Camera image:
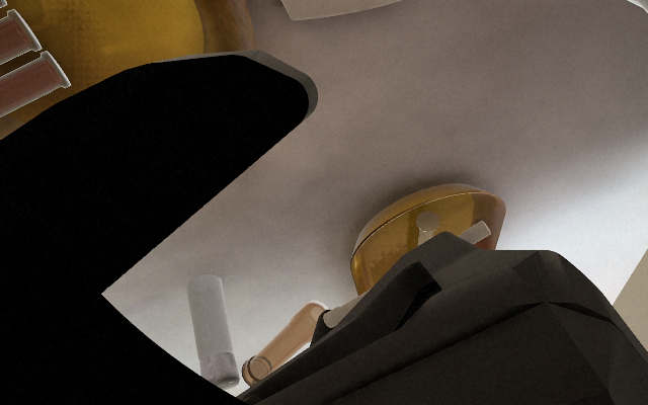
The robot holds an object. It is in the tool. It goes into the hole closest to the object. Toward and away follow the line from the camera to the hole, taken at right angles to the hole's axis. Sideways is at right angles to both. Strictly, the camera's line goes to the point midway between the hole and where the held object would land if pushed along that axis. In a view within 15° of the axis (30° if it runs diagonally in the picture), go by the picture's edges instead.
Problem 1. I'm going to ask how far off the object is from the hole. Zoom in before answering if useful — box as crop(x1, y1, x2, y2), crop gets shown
crop(270, 280, 380, 390)
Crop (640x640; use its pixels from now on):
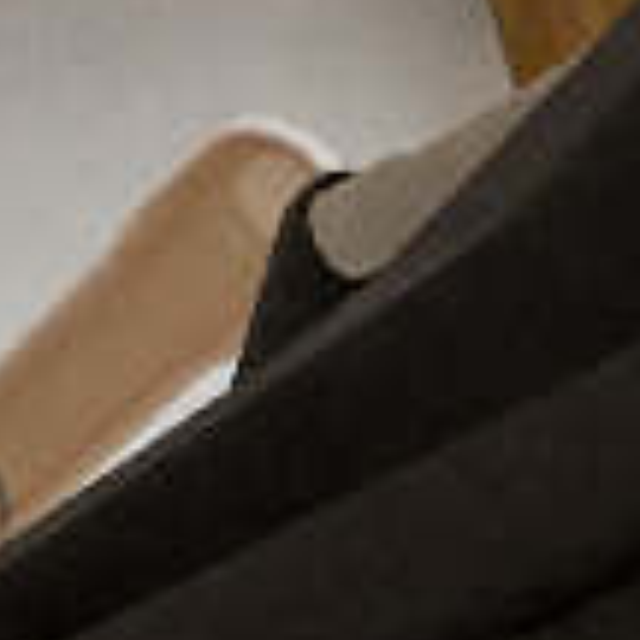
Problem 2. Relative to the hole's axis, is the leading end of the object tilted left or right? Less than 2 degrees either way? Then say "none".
Left
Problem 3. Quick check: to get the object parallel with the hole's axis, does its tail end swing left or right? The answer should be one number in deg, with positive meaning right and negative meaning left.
-13.2
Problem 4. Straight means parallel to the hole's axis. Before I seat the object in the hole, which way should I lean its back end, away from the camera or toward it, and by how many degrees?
Toward the camera, by 14.1 degrees.
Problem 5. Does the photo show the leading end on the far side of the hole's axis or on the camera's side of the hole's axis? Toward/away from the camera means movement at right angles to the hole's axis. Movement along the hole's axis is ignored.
Camera's side
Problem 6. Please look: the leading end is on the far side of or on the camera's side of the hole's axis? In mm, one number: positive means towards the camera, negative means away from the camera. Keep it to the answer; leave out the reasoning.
2.4
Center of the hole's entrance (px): [279, 200]
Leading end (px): [336, 239]
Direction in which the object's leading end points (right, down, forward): [-0.74, 0.54, 0.40]
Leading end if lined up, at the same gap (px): [312, 164]
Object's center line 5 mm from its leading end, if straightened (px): [389, 184]
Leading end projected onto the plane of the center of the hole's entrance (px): [301, 274]
